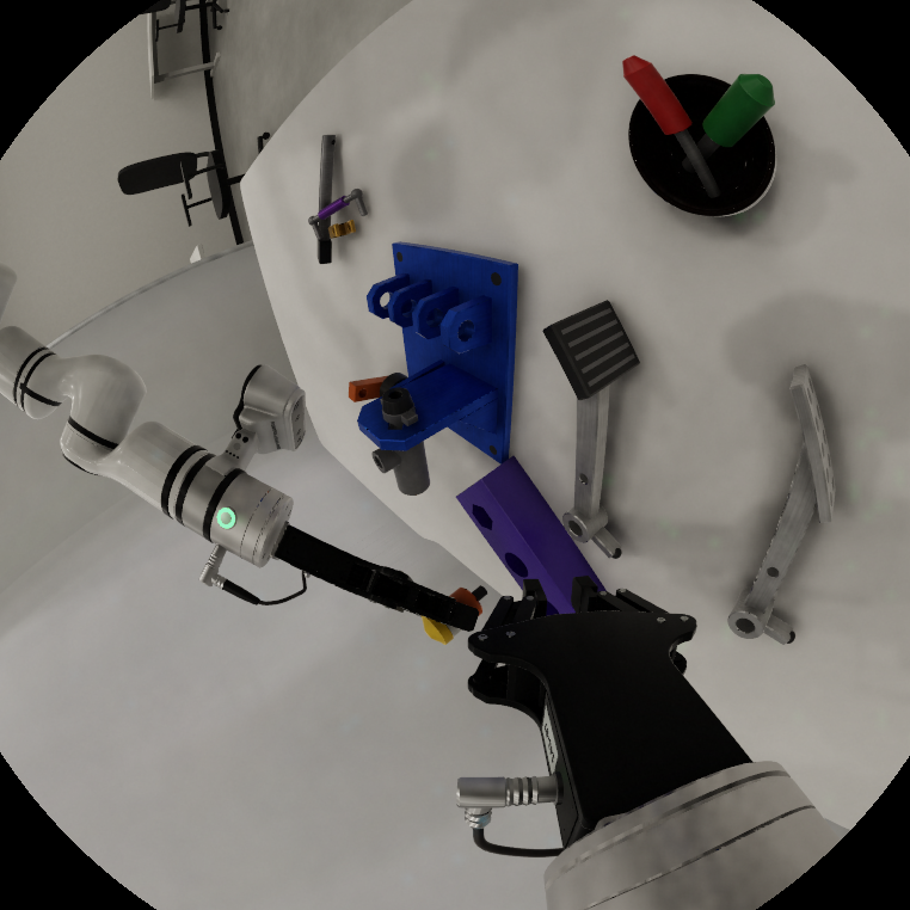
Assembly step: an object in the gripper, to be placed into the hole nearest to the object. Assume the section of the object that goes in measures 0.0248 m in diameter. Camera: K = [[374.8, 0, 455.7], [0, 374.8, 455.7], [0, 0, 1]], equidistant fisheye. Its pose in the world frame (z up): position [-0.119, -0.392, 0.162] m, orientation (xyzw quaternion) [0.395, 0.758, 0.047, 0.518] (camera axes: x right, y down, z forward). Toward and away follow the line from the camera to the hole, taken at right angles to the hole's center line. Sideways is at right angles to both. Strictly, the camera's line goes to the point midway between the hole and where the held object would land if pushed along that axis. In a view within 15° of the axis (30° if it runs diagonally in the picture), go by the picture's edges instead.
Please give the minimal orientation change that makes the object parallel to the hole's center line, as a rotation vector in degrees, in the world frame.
[0, 0, 0]

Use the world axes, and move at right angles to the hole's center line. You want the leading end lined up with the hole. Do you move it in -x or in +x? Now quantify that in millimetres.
Unclear from this view: probably between 12.0 mm -x and 1.0 mm -x. I'd look again from closer, or from another side.

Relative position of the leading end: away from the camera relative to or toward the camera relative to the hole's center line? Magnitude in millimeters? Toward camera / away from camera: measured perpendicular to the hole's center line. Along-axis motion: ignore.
Unclear from this view: probably between 5.0 mm away and 15.0 mm away. A closer look or another angle would help.

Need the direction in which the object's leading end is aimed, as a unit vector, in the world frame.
[0.01, 0.01, -1.00]

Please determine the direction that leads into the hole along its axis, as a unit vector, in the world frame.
[0.00, 0.00, -1.00]

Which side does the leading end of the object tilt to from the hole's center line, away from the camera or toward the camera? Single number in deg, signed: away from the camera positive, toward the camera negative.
0

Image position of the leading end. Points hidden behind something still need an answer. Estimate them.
x=484, y=589

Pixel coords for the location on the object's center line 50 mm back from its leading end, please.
x=435, y=629

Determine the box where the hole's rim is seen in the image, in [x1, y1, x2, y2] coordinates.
[504, 552, 528, 577]

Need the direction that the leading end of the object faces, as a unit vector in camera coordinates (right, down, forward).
[0.75, -0.47, 0.46]

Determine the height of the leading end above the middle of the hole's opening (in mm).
31.8 mm

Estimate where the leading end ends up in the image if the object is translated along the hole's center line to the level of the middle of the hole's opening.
x=511, y=565
